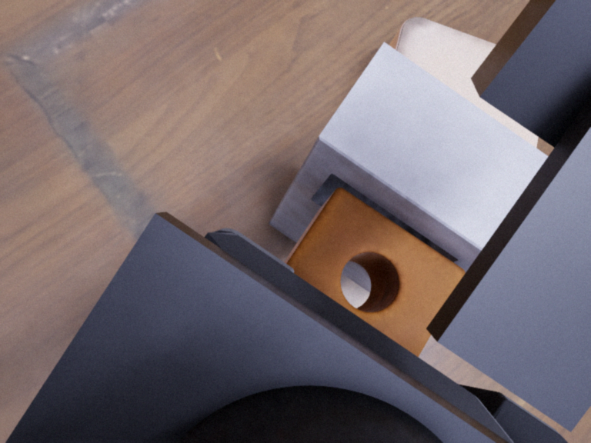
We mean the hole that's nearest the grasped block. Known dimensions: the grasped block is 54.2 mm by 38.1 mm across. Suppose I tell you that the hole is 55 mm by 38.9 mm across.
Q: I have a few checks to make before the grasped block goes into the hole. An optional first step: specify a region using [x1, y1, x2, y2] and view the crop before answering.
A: [251, 90, 591, 430]
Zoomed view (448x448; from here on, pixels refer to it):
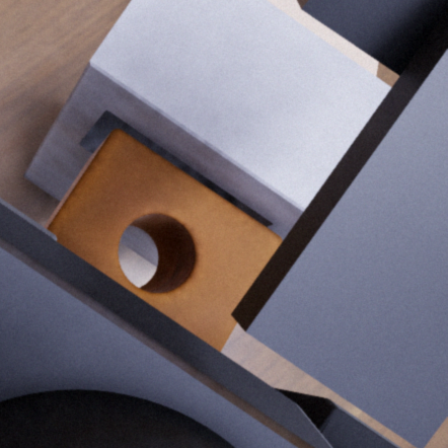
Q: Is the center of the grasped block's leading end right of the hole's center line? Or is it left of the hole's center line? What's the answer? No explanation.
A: Right
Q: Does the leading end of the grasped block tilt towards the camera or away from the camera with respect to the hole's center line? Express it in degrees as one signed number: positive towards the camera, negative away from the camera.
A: 3
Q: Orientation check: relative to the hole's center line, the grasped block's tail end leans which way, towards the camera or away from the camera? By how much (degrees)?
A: Away, 3°
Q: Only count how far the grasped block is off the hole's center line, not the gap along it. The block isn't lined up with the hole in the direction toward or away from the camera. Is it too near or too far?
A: Too near
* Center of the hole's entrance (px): (167, 180)
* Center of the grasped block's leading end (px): (180, 191)
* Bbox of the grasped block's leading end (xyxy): [93, 124, 286, 246]
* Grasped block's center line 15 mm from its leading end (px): (153, 234)
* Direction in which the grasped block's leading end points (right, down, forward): [0.55, -0.81, 0.19]
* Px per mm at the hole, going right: 3.4
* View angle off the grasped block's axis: 74°
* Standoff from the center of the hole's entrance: 1.7 mm
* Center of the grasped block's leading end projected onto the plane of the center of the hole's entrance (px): (183, 186)
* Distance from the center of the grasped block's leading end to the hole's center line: 5.5 mm
